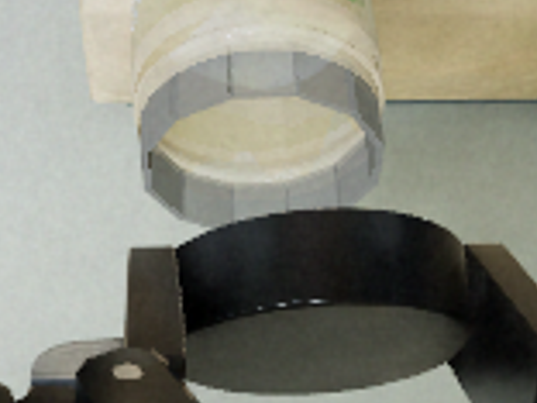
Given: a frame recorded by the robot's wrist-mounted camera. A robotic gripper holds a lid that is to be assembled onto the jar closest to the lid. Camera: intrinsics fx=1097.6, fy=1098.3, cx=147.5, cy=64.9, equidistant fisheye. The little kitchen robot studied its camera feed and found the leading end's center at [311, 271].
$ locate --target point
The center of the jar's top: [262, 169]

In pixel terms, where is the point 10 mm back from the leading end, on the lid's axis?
[316, 330]
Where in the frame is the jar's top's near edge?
[255, 90]
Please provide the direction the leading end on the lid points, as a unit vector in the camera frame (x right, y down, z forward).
[0.00, -0.85, 0.53]
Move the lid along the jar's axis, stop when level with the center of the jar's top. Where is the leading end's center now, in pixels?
[303, 158]
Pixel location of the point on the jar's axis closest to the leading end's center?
[268, 281]
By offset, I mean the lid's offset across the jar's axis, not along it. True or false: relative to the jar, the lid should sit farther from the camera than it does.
True
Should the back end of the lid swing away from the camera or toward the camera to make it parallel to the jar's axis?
Toward
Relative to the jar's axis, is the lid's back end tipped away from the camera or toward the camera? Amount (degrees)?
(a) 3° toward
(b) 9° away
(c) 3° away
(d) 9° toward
b
